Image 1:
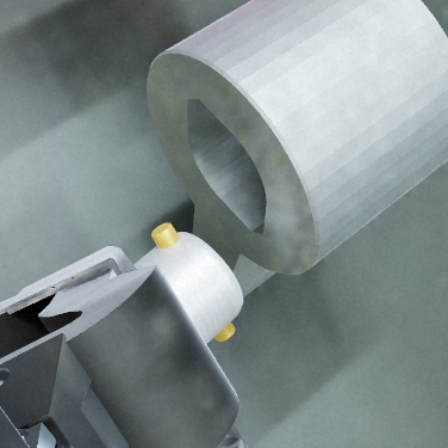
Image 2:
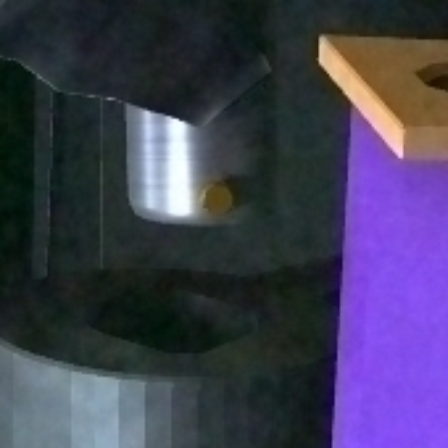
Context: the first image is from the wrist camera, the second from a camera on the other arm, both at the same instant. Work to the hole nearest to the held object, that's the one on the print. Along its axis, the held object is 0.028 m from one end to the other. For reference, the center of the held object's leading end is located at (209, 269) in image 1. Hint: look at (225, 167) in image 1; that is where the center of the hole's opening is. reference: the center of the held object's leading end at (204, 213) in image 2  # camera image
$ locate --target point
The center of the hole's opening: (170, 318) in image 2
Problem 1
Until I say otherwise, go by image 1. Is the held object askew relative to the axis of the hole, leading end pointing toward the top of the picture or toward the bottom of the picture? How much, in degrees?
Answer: 4.7° up
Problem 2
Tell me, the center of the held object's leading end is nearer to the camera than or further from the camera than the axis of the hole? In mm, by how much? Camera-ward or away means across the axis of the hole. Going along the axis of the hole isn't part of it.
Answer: 12.5 mm further
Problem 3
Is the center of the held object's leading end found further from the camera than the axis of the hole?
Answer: yes
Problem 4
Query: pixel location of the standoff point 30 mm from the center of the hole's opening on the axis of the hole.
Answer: (88, 260)
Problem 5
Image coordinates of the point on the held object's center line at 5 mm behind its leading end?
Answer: (190, 286)
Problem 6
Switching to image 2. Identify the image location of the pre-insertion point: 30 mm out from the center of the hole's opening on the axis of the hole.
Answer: (176, 77)
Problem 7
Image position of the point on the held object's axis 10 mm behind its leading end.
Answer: (202, 136)
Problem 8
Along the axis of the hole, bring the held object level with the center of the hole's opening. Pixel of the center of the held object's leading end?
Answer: (202, 280)
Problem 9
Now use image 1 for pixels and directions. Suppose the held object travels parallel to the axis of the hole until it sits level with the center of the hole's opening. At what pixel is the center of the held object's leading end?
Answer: (245, 243)
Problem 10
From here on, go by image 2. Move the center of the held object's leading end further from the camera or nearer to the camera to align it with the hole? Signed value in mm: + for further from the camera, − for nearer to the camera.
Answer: -17.9
